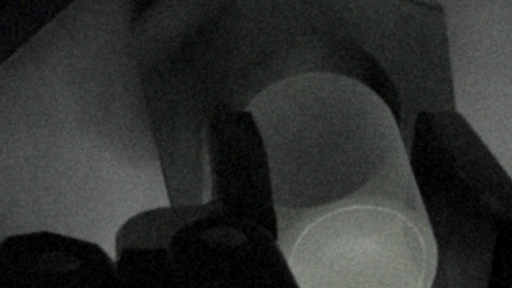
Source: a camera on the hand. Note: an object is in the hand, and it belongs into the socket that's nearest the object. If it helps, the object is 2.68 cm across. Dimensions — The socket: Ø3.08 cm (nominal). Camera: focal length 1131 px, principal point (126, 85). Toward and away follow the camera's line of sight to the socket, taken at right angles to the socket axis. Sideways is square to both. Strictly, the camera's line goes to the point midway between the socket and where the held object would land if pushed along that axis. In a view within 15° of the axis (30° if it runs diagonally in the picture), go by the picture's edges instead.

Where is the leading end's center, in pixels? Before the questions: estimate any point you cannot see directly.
(313, 149)
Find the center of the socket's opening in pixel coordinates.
(306, 124)
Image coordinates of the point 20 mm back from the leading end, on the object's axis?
(335, 211)
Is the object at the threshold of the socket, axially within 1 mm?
No
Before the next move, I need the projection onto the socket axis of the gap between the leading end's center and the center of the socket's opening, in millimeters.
5
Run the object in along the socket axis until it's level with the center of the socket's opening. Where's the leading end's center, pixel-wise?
(307, 136)
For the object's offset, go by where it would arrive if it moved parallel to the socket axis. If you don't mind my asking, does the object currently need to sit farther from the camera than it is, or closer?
closer
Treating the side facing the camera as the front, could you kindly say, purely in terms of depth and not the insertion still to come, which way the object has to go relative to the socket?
Toward the front
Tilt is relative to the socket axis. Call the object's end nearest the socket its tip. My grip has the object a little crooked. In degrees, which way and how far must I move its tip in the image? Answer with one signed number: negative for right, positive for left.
3°
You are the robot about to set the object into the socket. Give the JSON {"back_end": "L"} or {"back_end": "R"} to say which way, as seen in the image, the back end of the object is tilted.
{"back_end": "L"}
